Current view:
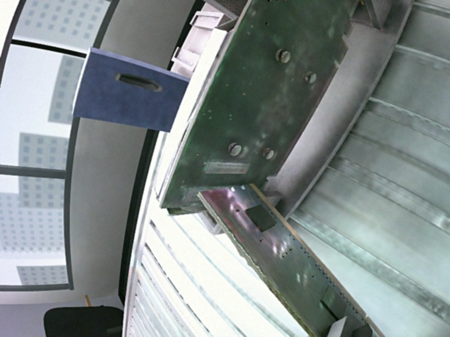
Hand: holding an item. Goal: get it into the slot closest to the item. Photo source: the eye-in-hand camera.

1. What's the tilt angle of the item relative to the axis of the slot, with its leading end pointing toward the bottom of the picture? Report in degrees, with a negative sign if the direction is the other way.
-10
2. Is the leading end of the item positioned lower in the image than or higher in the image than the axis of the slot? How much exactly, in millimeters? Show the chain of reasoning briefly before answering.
Leading end at (229, 188), slot at (139, 81)
Gap along the axis ≈ 130.1 mm
Pushed straight in, it lands at (138, 79)
Its miss has a component of 2.6 px toward the top of the picture
Scale that way ≈ 1.15 px/mm
Offset = 2.6 / 1.15 = 2.3 mm
Answer: Higher, 2.3 mm
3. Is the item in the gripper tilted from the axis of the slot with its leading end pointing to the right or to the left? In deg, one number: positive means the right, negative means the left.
-4
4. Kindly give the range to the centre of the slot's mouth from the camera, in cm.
18.4 cm
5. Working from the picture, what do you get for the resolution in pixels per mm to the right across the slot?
1.2
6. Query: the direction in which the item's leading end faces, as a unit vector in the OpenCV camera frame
[-0.58, -0.69, 0.44]
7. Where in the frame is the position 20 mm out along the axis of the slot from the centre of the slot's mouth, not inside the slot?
(146, 89)
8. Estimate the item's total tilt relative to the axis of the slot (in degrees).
11°
